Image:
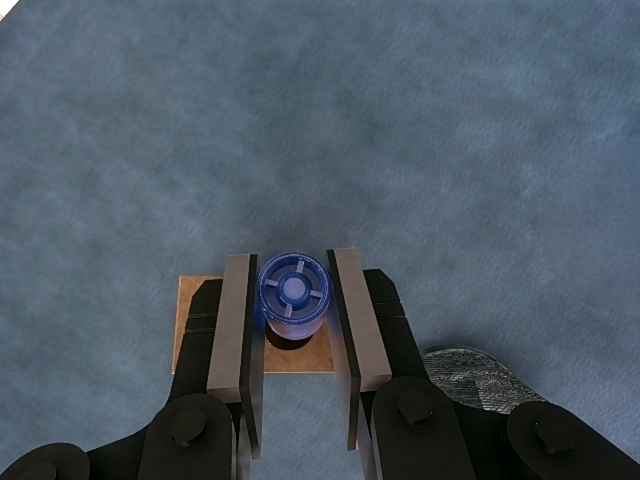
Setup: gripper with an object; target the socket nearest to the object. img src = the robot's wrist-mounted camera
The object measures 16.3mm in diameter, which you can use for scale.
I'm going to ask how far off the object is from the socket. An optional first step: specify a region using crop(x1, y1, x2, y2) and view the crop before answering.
crop(250, 260, 370, 380)
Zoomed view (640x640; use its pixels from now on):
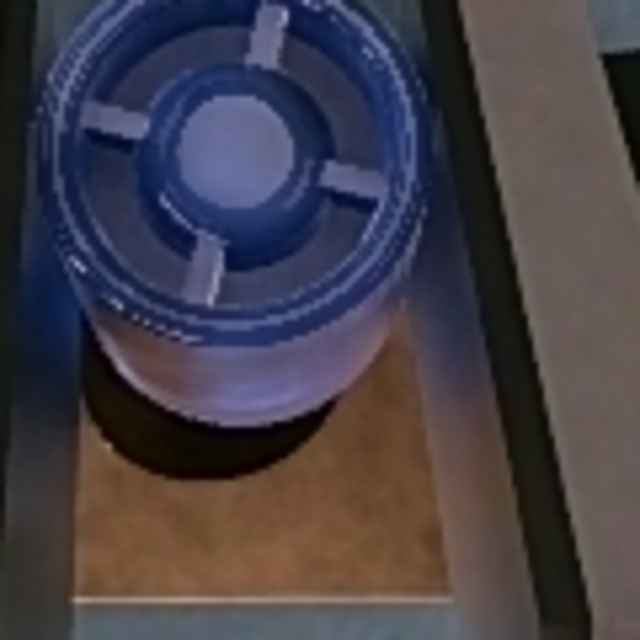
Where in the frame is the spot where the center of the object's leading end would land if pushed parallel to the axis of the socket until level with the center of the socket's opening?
(244, 297)
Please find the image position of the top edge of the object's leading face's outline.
(246, 105)
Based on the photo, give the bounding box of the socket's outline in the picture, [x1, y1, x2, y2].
[54, 174, 357, 481]
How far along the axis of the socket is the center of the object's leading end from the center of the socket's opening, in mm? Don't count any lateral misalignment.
Hard to tell when looking along the axis: probably 6 to 21 mm. A side view would settle it.
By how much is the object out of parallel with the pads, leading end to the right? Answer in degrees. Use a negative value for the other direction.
0
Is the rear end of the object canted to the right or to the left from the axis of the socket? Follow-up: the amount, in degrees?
Left, 1 degree
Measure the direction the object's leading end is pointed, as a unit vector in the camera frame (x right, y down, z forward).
[-0.04, 0.30, 0.95]
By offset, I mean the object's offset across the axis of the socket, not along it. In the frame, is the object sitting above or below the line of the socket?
Above
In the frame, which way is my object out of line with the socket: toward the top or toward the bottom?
top
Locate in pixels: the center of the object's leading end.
(243, 262)
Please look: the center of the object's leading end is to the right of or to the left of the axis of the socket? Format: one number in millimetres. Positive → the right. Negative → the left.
2
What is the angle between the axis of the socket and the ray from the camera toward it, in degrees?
5 degrees
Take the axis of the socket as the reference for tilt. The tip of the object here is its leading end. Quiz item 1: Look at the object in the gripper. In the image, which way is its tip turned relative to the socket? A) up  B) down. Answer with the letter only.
B
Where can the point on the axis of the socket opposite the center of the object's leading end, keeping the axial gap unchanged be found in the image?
(200, 294)
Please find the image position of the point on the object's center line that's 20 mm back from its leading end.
(238, 190)
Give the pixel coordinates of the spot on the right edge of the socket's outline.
(358, 326)
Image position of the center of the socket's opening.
(206, 325)
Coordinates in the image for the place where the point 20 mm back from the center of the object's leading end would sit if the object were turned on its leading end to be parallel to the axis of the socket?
(243, 207)
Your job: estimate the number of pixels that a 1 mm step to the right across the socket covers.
17.4
